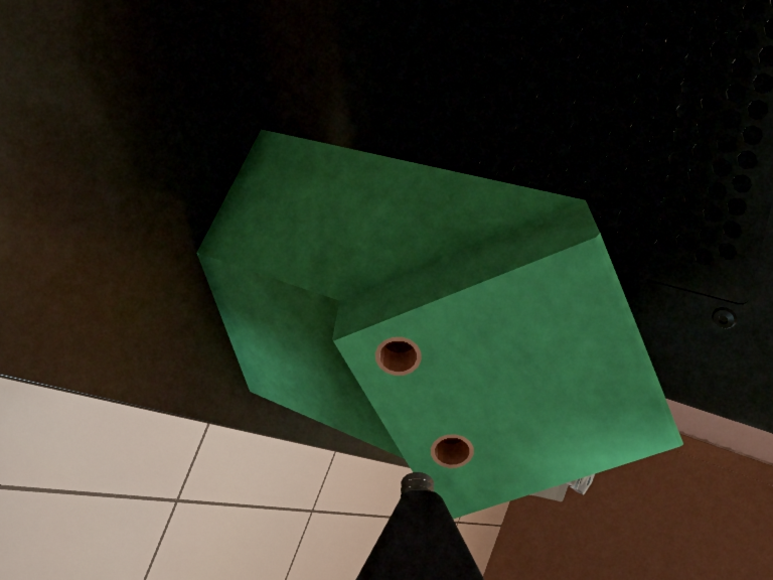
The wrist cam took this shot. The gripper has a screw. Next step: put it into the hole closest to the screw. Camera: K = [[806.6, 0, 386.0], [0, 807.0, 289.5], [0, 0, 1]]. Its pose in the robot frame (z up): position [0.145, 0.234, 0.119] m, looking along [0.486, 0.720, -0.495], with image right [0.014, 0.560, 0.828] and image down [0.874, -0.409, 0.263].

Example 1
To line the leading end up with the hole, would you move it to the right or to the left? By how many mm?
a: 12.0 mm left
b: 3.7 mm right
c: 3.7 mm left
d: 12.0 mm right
c
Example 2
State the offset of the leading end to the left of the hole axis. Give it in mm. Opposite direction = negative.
-3.7
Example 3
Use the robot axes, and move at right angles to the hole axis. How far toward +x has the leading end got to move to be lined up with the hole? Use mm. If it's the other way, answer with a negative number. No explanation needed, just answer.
-2.1
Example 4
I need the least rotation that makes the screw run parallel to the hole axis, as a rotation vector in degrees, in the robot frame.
[0, -2, -3]
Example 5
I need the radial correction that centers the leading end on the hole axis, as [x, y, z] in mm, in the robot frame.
[-2.1, -1.9, -3.1]
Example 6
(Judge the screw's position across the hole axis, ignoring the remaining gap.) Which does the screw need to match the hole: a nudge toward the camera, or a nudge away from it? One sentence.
It needs a nudge toward the camera.
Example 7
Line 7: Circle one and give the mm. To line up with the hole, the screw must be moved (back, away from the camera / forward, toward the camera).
Forward, toward the camera, 2.0 mm
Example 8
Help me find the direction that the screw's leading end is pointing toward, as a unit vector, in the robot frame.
[-0.06, 0.85, -0.52]
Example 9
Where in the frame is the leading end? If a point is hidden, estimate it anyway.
(417, 480)
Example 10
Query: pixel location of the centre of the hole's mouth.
(398, 356)
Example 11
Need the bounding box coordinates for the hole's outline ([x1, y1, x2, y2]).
[379, 340, 416, 371]
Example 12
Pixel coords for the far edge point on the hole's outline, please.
(397, 372)
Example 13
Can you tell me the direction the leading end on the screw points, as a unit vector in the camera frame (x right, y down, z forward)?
[0.04, -0.54, 0.84]
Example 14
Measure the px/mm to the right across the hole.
5.8
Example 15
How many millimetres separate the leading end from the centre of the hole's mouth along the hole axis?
28.6 mm
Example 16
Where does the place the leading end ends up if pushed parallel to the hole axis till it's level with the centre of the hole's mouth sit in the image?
(418, 366)
